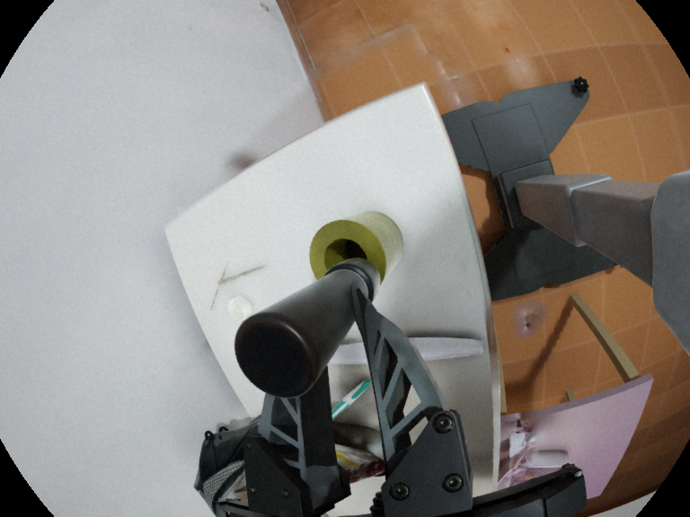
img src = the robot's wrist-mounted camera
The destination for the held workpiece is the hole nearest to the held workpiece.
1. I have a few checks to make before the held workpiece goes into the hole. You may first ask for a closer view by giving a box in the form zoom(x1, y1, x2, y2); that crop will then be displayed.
zoom(210, 190, 400, 380)
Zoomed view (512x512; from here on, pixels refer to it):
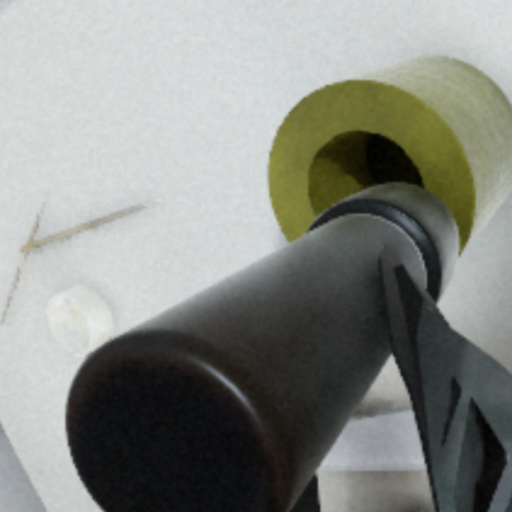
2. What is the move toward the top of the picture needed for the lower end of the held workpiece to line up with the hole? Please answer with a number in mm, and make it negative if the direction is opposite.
10
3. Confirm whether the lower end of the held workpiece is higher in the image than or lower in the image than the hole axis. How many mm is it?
10 mm lower
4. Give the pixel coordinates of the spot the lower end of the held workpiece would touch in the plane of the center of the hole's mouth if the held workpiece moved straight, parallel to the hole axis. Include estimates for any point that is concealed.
(406, 235)
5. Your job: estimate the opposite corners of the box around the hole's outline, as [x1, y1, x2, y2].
[308, 130, 424, 253]
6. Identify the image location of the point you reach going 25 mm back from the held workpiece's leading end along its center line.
(377, 263)
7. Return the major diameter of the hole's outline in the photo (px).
128
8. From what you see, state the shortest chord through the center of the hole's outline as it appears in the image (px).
111
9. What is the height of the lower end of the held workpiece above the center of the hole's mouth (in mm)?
5
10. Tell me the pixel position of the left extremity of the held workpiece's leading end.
(341, 235)
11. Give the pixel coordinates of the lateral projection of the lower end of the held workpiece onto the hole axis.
(356, 198)
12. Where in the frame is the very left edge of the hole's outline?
(307, 185)
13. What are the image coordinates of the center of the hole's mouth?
(364, 193)
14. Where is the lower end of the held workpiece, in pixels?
(399, 242)
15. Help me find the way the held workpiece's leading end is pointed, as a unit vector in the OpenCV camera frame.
[0.24, -0.11, 0.96]
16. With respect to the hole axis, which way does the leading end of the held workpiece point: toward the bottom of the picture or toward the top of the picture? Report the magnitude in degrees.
10° down
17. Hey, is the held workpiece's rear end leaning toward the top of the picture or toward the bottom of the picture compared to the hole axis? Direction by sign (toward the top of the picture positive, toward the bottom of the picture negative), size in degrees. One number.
10
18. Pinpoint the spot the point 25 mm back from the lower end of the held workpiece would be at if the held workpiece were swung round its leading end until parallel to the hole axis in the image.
(359, 280)
